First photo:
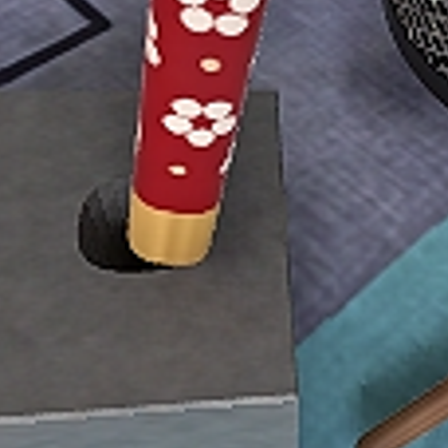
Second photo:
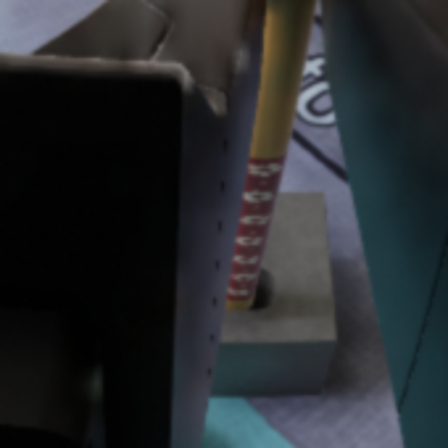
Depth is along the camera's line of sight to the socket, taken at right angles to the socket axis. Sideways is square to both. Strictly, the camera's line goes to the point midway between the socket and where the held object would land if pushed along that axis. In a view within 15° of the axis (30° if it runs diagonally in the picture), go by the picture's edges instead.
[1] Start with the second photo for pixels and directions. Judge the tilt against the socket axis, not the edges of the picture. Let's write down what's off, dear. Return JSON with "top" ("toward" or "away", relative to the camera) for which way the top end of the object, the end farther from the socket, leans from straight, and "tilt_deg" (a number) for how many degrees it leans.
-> {"top": "toward", "tilt_deg": 12}
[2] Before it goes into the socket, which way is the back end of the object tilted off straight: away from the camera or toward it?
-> The back end is tilted 12° toward the camera.
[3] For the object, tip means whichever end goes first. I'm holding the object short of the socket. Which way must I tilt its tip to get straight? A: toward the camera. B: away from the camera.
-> A
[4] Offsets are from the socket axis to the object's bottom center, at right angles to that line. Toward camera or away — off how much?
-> 3.3 mm toward the camera.
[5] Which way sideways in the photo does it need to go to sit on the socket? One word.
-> right
